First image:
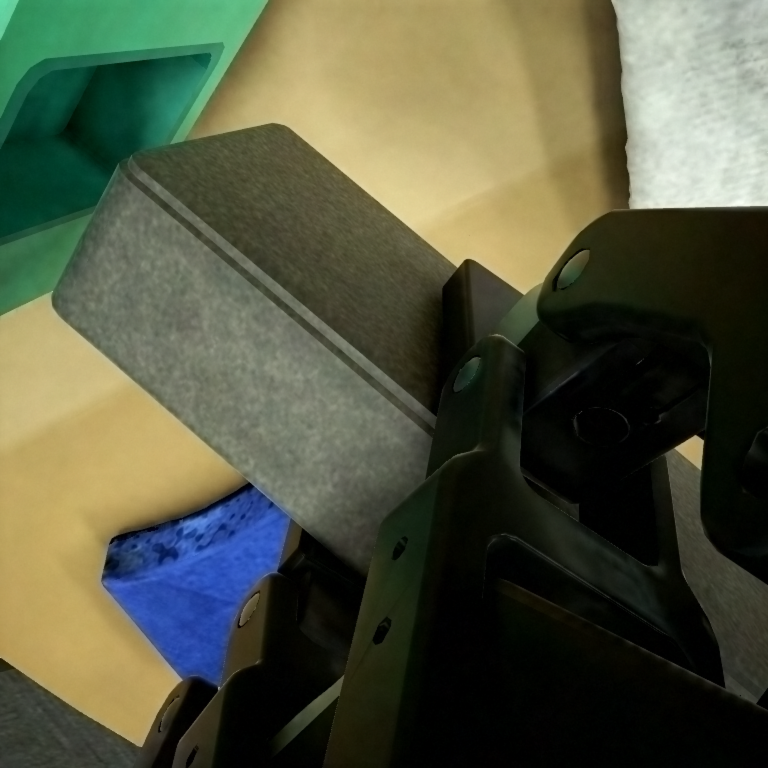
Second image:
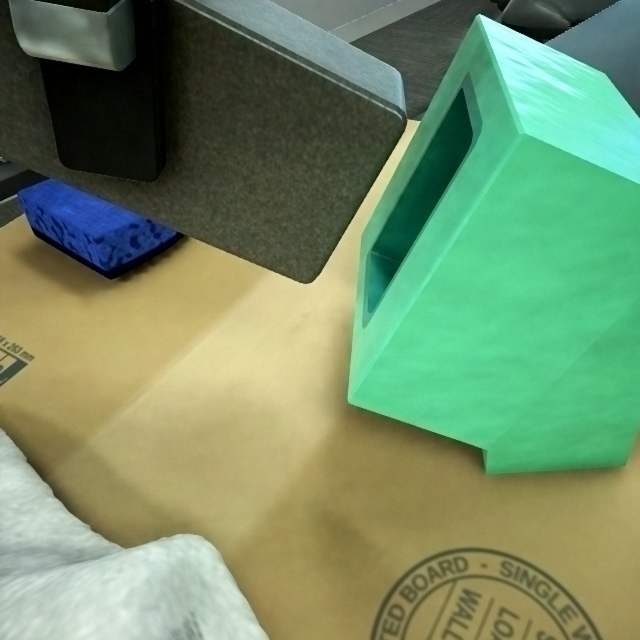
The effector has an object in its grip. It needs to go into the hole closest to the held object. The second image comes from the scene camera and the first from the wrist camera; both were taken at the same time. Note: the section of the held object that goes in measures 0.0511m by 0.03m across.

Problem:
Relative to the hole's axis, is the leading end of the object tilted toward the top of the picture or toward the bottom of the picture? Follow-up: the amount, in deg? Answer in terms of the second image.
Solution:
3° down
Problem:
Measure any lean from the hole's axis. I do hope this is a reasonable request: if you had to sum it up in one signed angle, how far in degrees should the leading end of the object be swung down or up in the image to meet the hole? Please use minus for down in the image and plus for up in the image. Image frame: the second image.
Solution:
+3°
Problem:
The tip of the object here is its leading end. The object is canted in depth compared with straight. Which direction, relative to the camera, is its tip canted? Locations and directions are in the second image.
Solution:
Away from the camera
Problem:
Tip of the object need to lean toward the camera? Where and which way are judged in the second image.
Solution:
Yes
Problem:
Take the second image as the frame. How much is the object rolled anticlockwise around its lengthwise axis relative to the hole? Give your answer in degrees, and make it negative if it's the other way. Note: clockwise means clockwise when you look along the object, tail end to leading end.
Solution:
+1
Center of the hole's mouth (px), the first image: (97, 143)
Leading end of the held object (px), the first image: (169, 201)
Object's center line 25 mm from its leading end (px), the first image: (285, 297)
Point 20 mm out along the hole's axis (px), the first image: (192, 221)
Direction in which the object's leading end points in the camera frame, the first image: [-0.77, -0.64, 0.03]
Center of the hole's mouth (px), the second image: (412, 206)
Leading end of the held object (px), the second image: (359, 185)
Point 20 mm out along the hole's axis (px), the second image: (340, 177)
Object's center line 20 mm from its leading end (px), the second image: (286, 151)
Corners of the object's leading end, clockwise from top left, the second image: (406, 76), (413, 124), (314, 289), (320, 229)
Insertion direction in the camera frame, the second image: [0.93, 0.33, 0.17]
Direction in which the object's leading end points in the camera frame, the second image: [0.90, 0.36, 0.23]
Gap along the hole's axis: 14.9 mm
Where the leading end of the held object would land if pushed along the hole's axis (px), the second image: (412, 207)
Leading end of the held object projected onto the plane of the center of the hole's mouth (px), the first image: (98, 143)
